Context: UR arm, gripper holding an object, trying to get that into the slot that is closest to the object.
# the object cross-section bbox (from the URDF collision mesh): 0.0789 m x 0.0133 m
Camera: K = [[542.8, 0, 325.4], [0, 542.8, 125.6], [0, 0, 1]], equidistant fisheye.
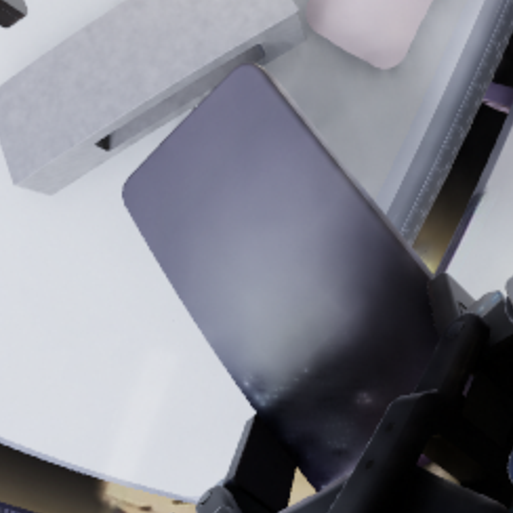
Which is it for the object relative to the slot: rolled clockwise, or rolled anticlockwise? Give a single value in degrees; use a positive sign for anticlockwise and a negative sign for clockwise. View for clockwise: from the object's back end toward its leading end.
16
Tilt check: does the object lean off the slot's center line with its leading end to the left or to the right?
Left
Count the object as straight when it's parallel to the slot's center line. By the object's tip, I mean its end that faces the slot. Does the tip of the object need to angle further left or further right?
Further right
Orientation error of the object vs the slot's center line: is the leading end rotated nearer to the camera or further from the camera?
Further
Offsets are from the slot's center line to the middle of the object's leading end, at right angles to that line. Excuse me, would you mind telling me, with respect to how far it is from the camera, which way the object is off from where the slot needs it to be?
Too near the camera
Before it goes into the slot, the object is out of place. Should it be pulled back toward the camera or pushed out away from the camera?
Pushed out
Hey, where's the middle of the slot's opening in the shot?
[179, 99]
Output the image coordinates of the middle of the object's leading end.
[185, 127]
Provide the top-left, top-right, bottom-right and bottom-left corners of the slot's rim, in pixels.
[92, 144], [260, 42], [266, 56], [108, 152]
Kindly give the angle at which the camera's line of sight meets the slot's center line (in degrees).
64 degrees
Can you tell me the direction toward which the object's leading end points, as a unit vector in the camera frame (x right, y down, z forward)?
[-0.59, -0.73, 0.36]
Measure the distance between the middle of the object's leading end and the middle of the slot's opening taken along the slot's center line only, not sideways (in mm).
14 mm
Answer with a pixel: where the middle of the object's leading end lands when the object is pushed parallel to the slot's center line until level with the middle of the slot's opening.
[170, 97]
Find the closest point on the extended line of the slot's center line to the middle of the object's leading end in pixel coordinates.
[194, 128]
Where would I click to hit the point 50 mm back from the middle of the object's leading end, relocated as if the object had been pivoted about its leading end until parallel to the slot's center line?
[244, 240]
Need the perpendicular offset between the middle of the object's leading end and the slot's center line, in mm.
6 mm
